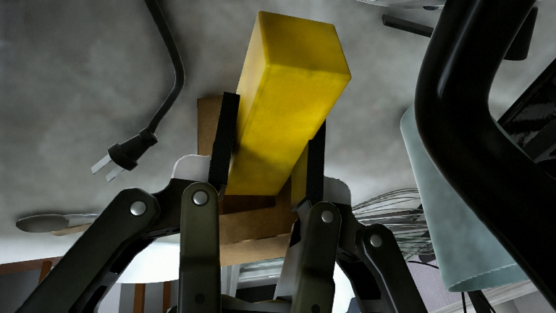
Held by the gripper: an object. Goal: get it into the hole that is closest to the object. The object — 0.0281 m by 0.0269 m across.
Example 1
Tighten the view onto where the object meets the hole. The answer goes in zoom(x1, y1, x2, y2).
zoom(20, 30, 300, 310)
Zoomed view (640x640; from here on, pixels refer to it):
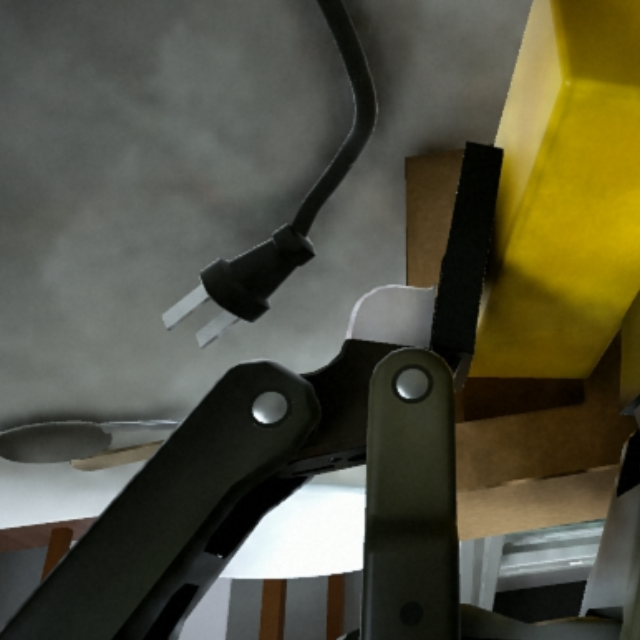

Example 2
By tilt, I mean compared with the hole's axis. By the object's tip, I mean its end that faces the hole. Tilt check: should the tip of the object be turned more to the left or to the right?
right

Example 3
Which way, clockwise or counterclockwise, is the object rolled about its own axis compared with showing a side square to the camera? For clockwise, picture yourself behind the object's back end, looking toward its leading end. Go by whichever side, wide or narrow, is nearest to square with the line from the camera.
counterclockwise

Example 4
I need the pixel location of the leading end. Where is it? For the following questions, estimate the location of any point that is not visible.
(522, 325)

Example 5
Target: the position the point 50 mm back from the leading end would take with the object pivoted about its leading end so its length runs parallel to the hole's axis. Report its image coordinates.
(480, 179)

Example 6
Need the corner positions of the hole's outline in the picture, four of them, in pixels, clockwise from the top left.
(443, 311), (569, 291), (586, 403), (447, 425)

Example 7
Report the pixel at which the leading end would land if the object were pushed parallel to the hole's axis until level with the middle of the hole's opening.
(528, 345)

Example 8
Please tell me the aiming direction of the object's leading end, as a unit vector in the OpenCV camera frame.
[-0.29, 0.54, 0.79]

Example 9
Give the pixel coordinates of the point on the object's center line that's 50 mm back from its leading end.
(585, 180)

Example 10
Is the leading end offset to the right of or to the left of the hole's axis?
right

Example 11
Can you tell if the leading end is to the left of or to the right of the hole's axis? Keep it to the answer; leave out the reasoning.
right

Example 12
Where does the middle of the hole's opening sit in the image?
(511, 355)

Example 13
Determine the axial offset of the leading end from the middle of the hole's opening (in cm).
0.9 cm

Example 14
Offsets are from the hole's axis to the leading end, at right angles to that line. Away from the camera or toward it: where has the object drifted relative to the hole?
Away from it

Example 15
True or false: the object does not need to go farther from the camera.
True
